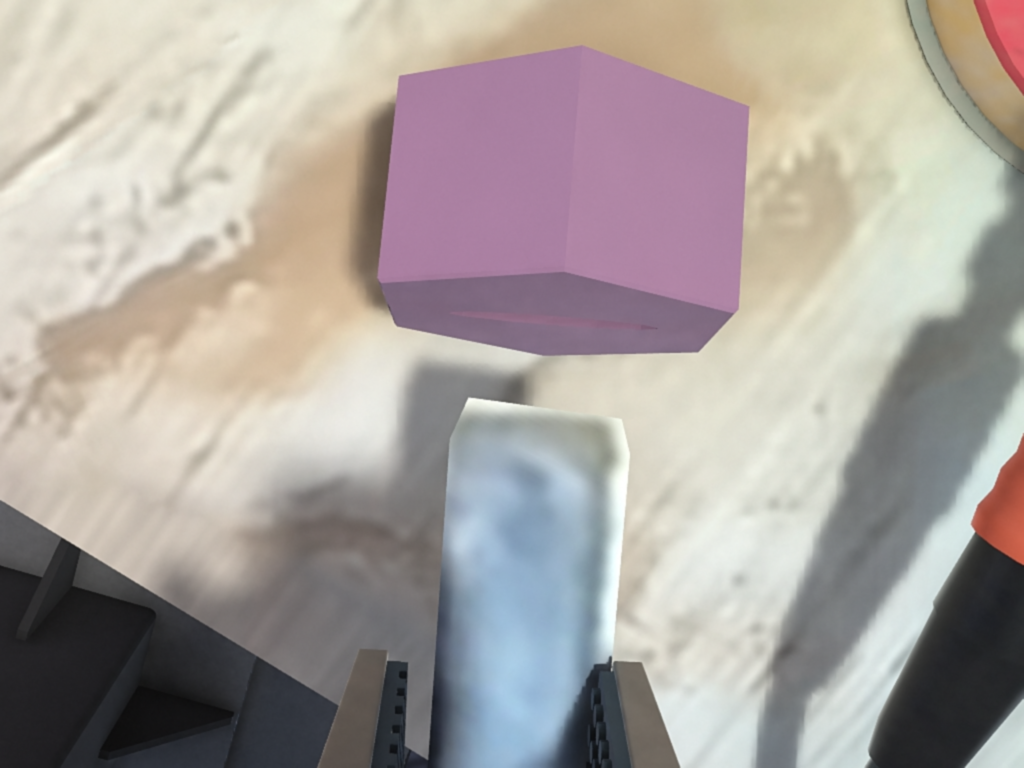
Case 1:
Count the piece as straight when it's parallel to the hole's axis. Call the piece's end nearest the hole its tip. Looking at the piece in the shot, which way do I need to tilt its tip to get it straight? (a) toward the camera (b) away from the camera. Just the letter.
b
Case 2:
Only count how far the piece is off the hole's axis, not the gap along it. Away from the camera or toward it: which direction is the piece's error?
Toward the camera.
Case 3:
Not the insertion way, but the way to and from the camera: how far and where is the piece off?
2.7 mm too close to the camera
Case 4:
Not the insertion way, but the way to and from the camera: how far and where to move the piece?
2.7 mm farther from the camera
